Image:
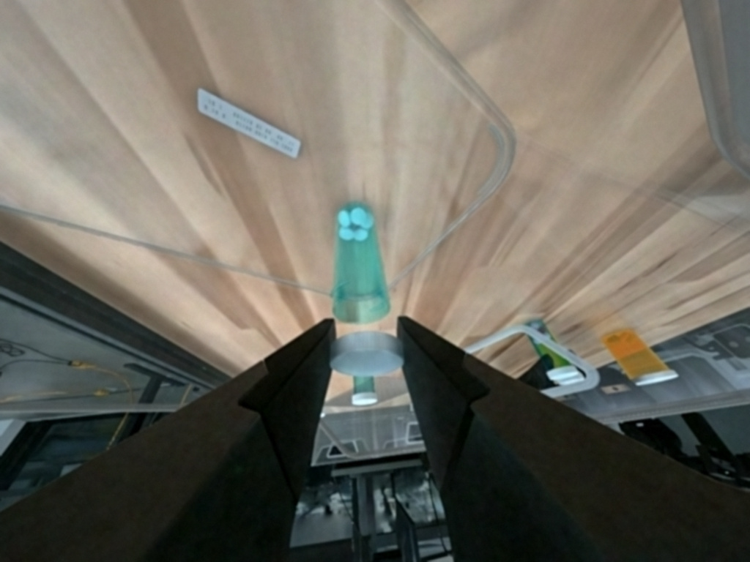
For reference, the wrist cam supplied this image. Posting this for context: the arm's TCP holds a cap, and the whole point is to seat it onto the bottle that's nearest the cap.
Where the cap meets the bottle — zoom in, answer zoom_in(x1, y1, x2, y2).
zoom_in(290, 230, 420, 360)
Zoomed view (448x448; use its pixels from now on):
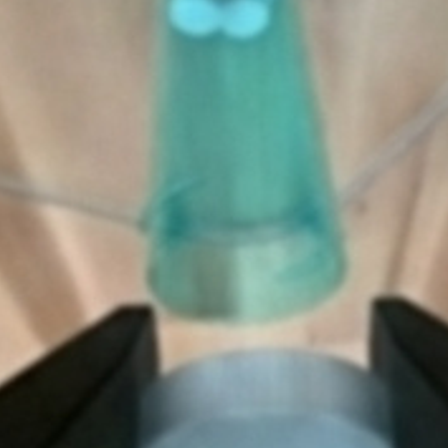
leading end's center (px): (265, 404)
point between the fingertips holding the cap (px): (263, 318)
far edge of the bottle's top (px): (252, 326)
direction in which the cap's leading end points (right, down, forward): [-0.04, -0.76, 0.65]
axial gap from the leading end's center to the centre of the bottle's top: 12.9 mm
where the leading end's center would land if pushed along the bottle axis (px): (257, 299)

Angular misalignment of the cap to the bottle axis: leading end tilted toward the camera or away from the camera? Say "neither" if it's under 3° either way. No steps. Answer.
neither

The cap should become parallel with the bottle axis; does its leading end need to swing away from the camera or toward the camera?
toward

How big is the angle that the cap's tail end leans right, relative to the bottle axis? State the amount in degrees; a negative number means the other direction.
-3

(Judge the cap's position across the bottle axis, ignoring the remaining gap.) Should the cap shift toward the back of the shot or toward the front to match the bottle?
Toward the front

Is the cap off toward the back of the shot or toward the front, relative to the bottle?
Toward the back
